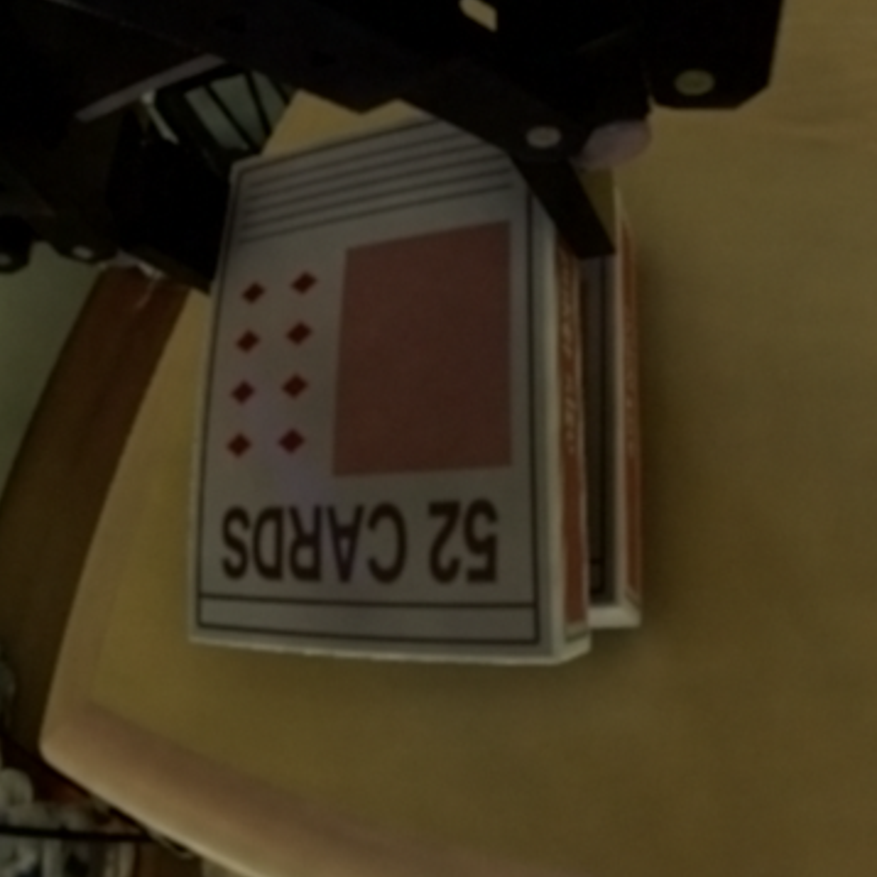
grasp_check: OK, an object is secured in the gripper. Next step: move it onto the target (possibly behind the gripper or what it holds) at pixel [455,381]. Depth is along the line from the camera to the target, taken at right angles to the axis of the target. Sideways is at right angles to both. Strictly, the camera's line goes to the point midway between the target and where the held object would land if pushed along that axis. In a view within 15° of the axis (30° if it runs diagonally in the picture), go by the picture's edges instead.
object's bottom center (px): (402, 389)
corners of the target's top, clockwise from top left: (352, 233), (618, 183), (623, 609), (281, 609)
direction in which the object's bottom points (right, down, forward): [0.23, 0.24, 0.94]
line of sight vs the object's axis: 31°
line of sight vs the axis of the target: 38°
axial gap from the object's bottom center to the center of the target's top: 12.8 mm
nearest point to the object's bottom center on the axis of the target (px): (428, 347)
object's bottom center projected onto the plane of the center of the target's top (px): (432, 420)

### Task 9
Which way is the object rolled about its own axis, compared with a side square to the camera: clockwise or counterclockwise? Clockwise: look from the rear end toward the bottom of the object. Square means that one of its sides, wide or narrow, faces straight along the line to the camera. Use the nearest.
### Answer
counterclockwise

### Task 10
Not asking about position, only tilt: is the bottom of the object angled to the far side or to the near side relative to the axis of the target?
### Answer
far side

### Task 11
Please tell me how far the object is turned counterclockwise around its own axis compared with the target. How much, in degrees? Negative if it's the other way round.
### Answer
-1

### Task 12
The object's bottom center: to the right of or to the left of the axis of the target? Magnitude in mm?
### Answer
left, 8.5 mm

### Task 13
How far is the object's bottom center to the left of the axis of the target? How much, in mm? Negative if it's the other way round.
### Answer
+8.5

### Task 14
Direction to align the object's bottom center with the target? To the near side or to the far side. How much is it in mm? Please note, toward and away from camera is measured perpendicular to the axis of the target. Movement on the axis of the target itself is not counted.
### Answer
far side, 3.4 mm

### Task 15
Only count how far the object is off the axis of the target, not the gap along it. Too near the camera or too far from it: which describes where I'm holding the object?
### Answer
Too near the camera.

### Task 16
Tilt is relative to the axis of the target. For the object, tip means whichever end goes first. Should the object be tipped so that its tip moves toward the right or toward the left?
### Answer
Its tip should move toward the left.

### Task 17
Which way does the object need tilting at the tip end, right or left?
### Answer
Left
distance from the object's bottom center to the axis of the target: 9.1 mm
